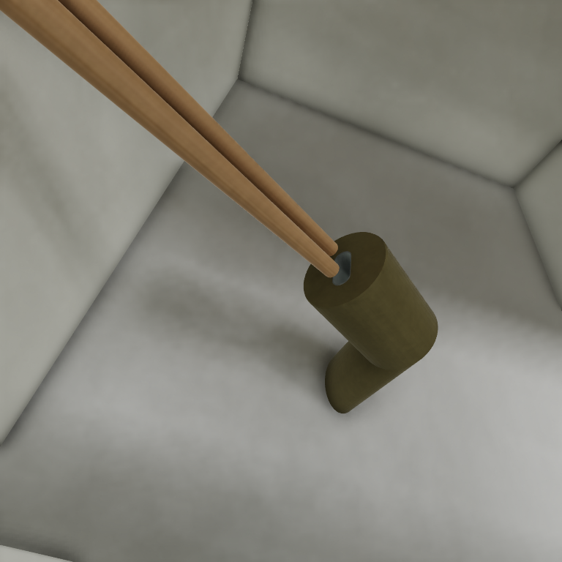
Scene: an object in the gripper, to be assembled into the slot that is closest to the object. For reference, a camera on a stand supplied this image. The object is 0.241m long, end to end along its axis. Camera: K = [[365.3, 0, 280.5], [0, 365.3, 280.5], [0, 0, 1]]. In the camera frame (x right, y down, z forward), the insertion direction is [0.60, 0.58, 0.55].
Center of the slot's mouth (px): (341, 267)
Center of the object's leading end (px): (333, 261)
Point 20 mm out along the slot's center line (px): (307, 226)
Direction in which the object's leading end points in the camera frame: [0.60, 0.42, 0.68]
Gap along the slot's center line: 9 mm
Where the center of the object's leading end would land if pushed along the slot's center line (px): (347, 278)
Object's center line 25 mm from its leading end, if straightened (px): (282, 202)
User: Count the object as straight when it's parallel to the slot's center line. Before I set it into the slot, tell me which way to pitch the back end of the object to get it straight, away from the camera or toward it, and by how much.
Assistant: Away from the camera by 11°
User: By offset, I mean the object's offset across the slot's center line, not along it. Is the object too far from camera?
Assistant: No
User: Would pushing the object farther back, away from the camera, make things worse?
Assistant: No
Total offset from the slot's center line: 6 mm
